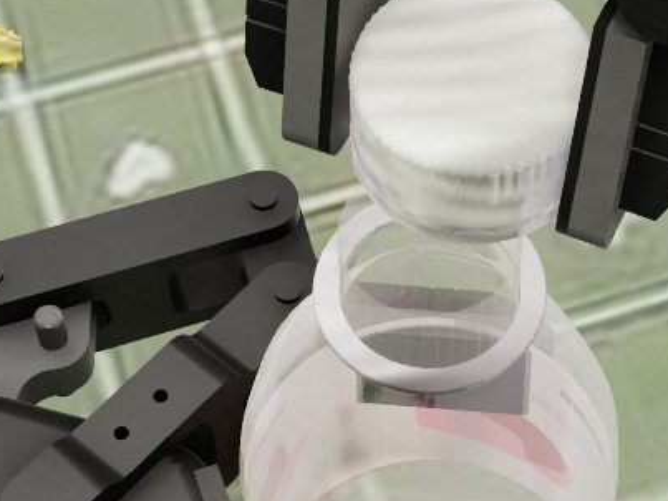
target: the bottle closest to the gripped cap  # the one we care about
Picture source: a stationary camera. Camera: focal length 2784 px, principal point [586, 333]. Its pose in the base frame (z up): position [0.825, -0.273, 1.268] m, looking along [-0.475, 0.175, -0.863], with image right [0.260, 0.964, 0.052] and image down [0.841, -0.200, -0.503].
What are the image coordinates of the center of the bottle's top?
[430, 288]

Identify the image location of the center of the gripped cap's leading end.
[472, 143]

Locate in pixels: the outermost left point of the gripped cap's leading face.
[350, 140]

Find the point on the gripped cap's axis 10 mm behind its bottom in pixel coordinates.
[473, 97]

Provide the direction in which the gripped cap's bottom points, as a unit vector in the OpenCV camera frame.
[-0.05, 0.52, 0.85]

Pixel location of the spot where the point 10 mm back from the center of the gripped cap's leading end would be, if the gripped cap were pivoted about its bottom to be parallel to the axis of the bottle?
[473, 98]

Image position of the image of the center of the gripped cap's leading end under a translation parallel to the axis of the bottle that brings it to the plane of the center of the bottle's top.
[467, 311]

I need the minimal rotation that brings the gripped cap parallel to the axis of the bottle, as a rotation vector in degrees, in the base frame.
[0, 1, 0]

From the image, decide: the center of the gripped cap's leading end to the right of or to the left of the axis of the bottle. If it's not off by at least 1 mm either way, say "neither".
right

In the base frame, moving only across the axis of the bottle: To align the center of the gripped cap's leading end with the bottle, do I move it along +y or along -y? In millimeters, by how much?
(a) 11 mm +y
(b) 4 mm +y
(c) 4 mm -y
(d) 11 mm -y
c

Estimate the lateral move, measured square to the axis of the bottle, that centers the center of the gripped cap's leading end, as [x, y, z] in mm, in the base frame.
[-4.9, -4.3, 0.0]

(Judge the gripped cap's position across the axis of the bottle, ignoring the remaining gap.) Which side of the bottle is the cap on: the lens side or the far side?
the lens side

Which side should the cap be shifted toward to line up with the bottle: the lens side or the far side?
the far side

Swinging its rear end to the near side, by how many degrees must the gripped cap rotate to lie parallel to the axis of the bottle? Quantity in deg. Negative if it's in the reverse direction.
1

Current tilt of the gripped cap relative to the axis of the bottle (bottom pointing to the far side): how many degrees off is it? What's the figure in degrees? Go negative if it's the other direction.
-1
